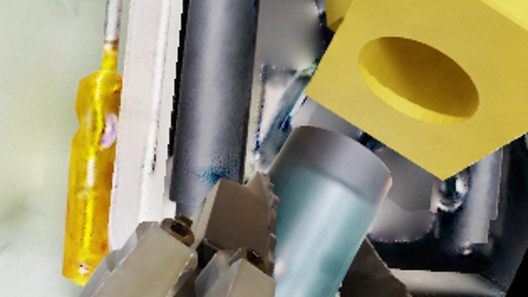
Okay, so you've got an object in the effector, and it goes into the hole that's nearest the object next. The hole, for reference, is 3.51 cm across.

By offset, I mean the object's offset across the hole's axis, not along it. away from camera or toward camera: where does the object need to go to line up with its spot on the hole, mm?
toward camera, 5.2 mm

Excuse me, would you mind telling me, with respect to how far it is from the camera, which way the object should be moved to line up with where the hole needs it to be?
Nearer the camera

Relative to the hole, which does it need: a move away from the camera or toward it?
toward

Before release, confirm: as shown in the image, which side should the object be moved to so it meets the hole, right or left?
Right
